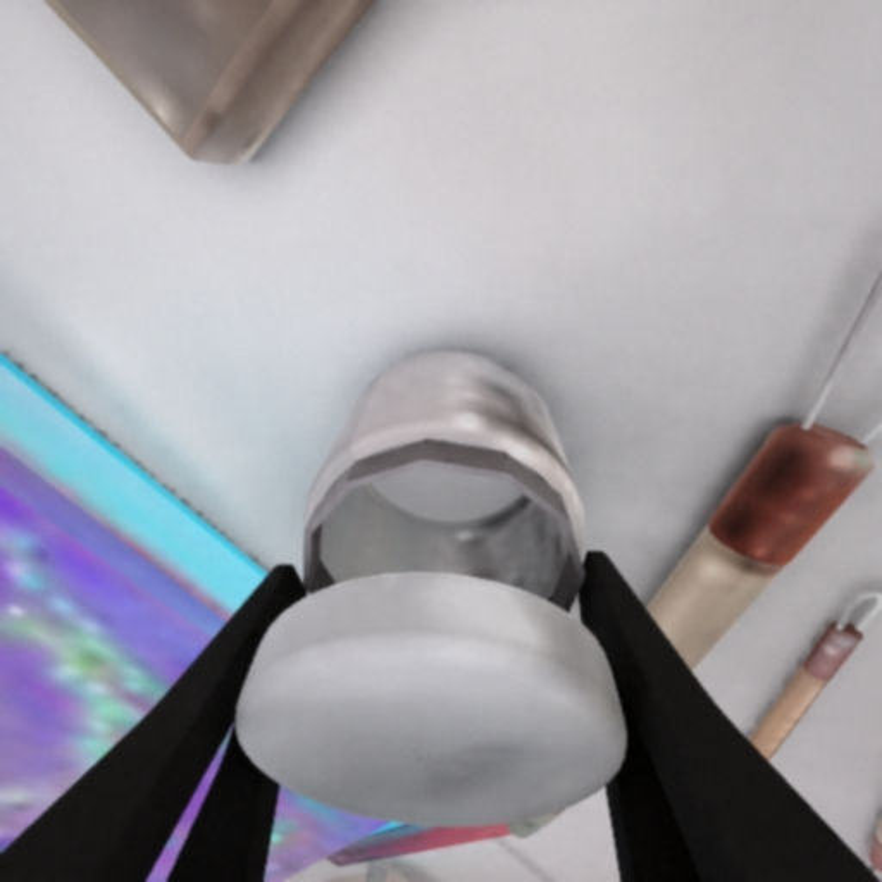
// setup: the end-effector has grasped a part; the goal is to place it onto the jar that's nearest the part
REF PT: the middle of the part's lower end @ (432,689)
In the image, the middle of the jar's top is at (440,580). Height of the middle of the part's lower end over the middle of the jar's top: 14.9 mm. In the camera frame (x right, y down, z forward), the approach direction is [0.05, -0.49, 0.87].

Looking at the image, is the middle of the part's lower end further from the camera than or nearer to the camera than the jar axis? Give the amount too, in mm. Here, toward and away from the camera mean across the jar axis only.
10.8 mm further
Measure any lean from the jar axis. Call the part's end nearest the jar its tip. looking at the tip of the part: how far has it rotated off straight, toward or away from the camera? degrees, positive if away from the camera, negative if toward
-4°
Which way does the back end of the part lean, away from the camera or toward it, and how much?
Away from the camera, 4 degrees.
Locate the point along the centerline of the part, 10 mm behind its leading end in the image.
(428,753)
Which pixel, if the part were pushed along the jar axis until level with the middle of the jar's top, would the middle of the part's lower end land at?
(437,618)
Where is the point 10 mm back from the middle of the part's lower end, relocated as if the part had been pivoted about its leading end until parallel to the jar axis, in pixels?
(428,751)
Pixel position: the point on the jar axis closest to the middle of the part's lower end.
(435,649)
